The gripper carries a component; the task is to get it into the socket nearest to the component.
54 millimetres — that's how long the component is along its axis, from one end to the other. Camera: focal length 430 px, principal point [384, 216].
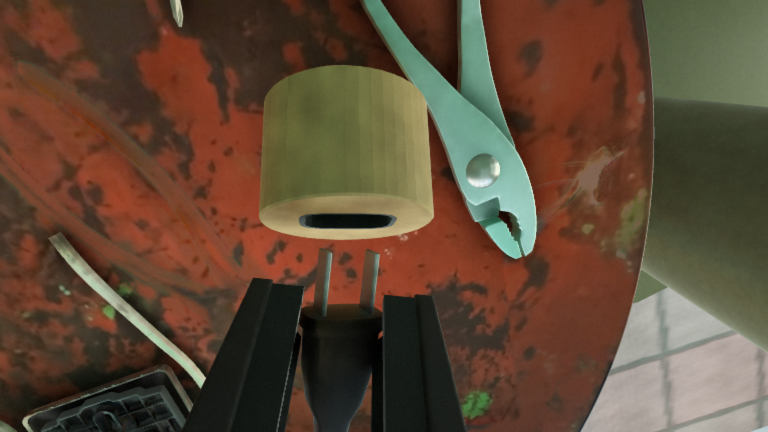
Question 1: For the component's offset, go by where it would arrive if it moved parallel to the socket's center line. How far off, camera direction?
8.1 mm too close to the camera.
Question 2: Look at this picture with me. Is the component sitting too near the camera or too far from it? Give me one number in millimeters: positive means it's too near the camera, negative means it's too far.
+8.1 mm
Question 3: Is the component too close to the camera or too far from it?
Too close
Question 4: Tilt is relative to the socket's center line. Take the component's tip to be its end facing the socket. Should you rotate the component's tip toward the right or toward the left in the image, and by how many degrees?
Toward the left, 7°
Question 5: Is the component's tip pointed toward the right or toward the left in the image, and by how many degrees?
Toward the right, 7°
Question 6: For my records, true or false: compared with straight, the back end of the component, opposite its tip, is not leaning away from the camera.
False
